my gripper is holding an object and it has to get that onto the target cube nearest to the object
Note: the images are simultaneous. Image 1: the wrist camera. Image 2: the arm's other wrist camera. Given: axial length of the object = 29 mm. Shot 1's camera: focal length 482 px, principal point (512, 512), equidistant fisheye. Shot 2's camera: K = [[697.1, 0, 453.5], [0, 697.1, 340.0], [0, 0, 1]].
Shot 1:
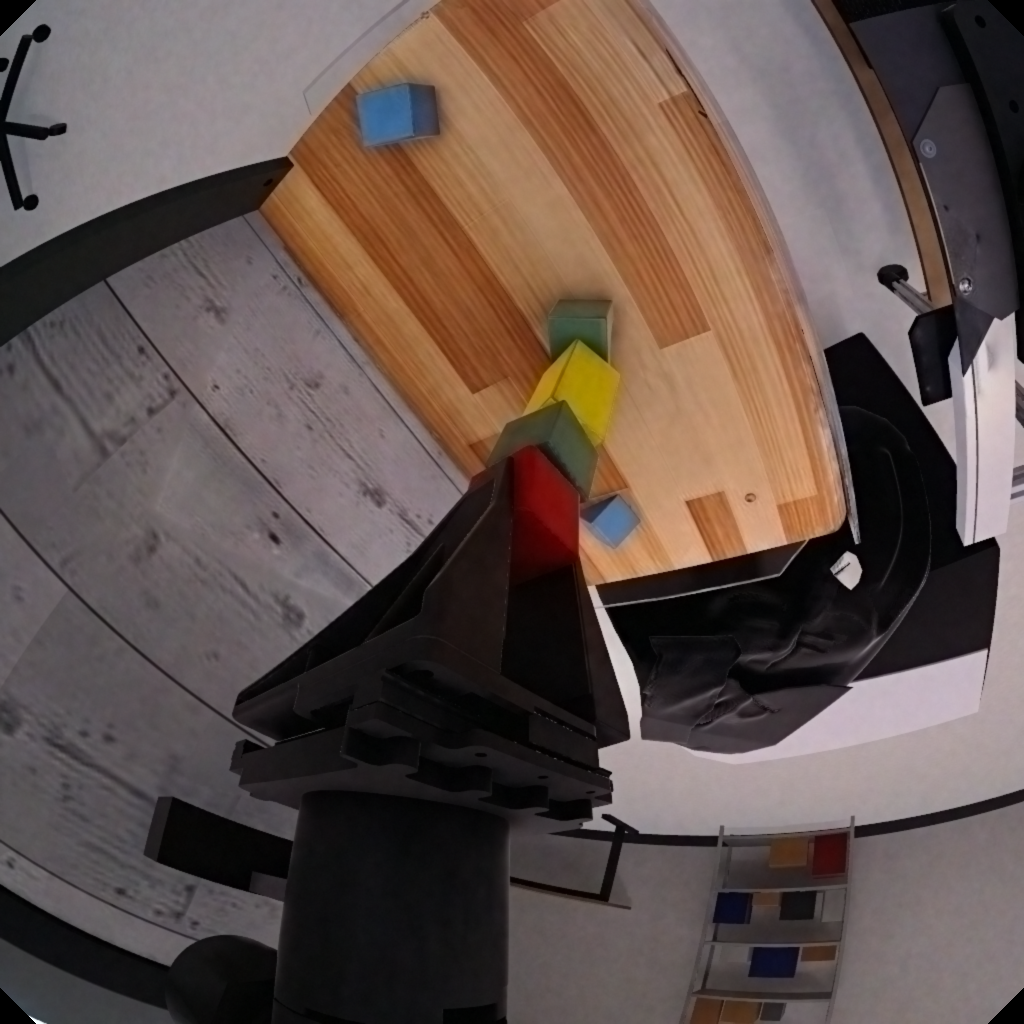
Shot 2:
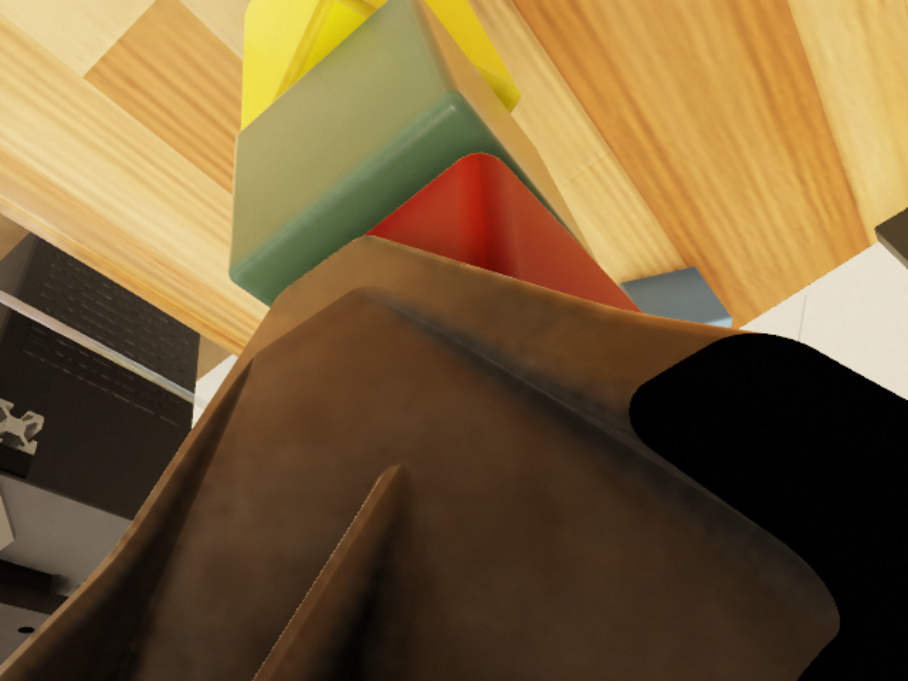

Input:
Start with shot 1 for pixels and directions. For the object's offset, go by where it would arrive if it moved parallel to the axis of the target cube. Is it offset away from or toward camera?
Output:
Toward
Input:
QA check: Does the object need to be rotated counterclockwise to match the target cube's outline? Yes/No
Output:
No
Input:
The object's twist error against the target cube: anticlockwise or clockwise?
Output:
The twist error is anticlockwise.
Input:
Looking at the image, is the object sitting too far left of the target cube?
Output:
Yes
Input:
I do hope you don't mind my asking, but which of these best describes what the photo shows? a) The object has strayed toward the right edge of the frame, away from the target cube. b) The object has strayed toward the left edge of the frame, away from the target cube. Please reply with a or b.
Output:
b
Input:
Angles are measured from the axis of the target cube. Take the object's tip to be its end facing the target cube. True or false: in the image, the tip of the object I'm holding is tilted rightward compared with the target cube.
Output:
False
